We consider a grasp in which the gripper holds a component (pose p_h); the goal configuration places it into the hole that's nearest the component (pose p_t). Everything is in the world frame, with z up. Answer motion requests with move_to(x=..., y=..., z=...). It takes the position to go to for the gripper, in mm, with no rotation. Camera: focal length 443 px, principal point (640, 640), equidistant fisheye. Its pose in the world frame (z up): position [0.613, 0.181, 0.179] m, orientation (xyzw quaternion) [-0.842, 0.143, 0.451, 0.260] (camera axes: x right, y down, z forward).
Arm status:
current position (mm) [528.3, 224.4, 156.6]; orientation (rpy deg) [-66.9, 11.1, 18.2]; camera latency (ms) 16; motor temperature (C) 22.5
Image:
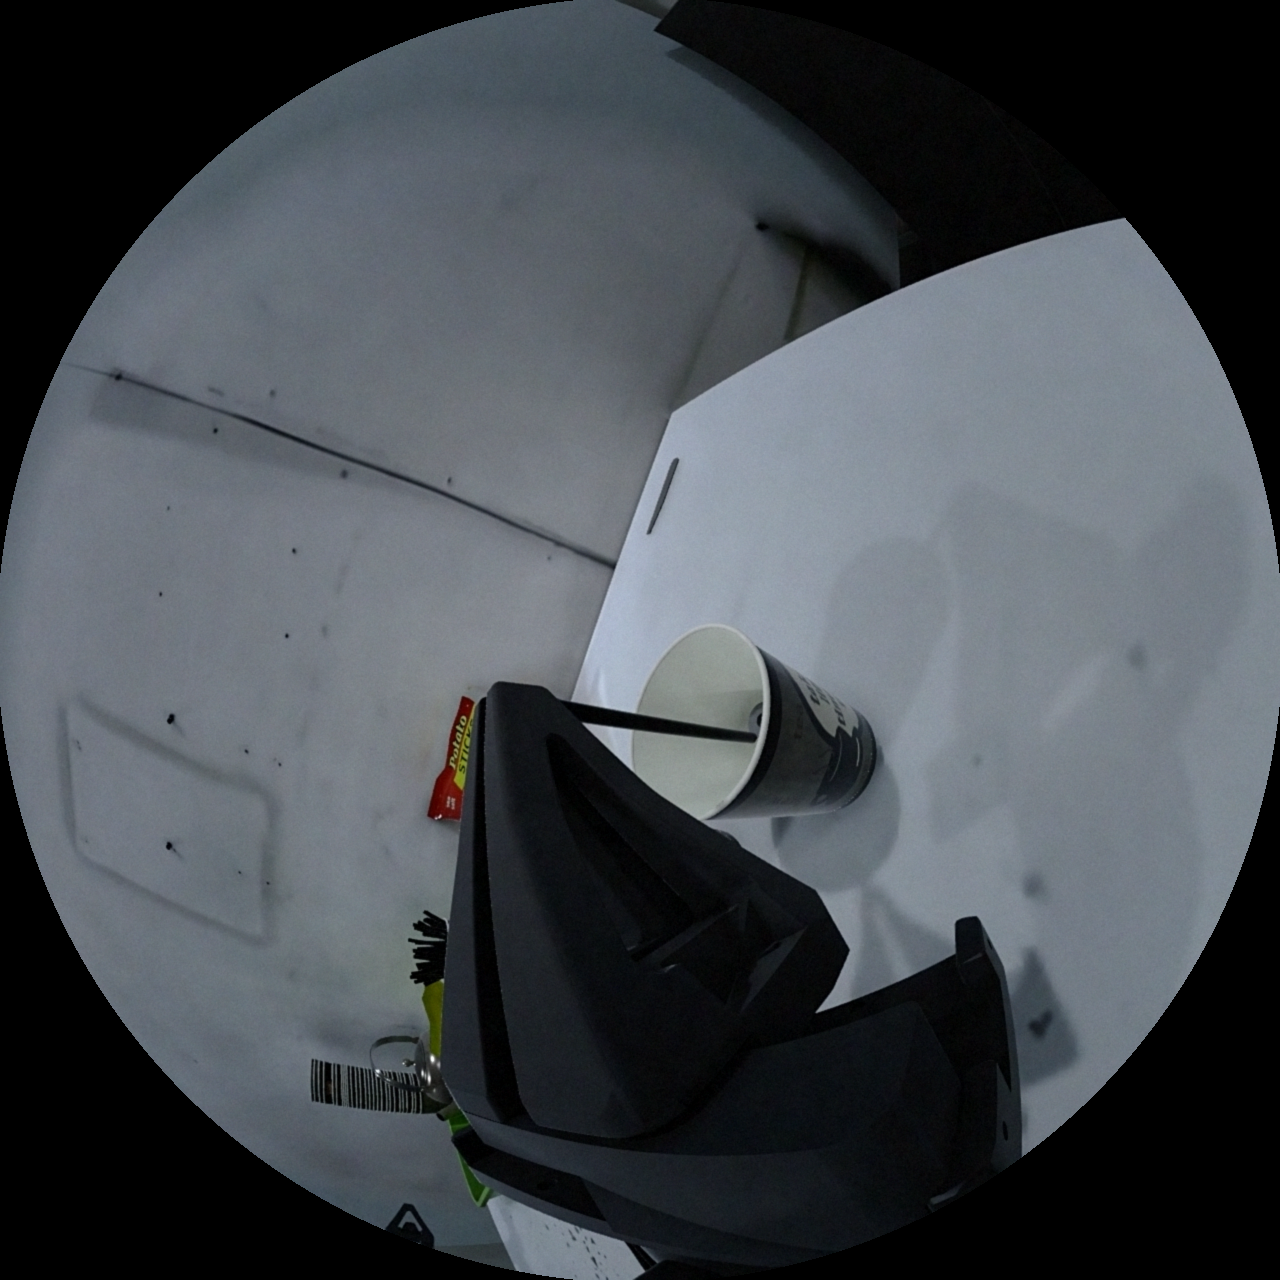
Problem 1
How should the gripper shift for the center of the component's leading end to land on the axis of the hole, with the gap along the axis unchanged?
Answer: move_to(x=531.8, y=232.2, z=156.6)
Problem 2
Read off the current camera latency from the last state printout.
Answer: 16 ms
